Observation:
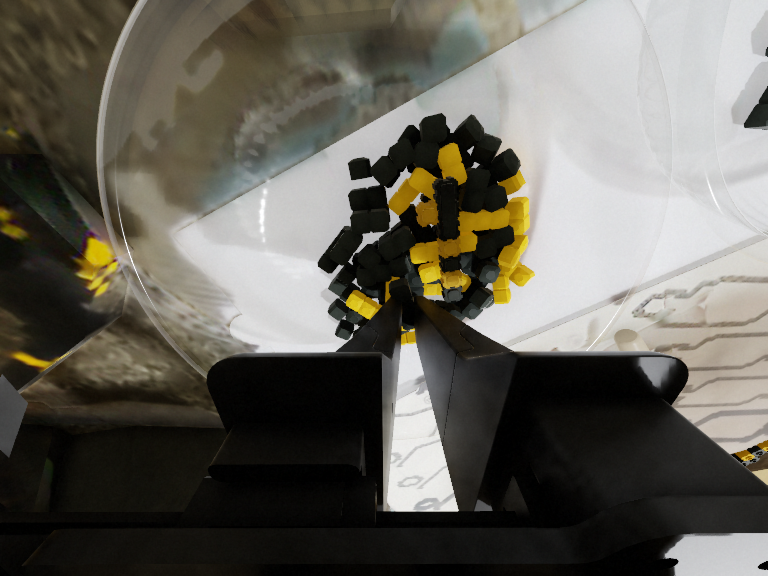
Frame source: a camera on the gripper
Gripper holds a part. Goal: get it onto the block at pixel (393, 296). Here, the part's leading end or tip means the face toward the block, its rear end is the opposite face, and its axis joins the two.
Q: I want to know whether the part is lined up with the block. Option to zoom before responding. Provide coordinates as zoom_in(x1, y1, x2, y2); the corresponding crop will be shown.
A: zoom_in(340, 250, 440, 350)
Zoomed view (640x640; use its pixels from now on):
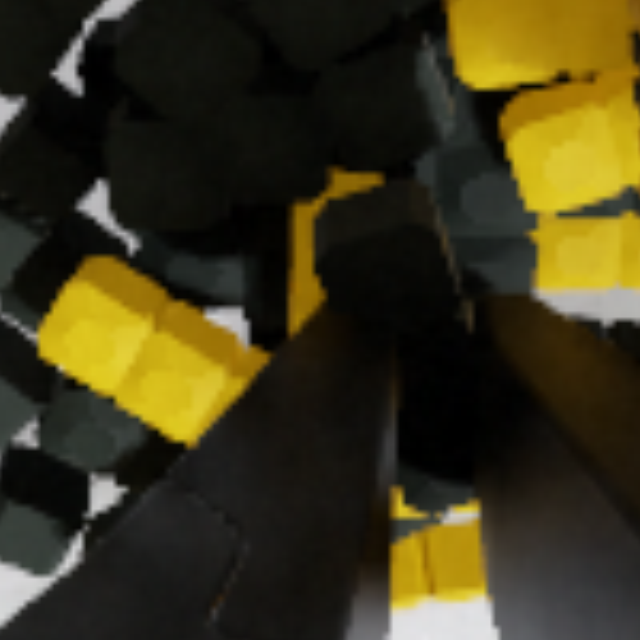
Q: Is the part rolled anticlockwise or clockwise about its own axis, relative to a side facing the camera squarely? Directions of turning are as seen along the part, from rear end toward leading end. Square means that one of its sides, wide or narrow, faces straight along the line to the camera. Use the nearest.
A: Anticlockwise
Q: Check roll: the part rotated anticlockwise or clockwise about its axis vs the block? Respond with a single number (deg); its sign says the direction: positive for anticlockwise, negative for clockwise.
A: +19.9
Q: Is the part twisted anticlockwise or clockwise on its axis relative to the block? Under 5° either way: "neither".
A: Anticlockwise
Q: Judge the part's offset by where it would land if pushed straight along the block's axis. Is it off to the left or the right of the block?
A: right
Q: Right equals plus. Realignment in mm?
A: -5 mm
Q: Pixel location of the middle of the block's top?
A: [342, 295]
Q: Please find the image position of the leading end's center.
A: [413, 325]
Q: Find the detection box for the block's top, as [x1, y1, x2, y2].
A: [290, 207, 397, 379]
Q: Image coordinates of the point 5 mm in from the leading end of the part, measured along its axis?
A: [419, 364]
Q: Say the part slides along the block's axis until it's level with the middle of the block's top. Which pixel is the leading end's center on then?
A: [408, 290]
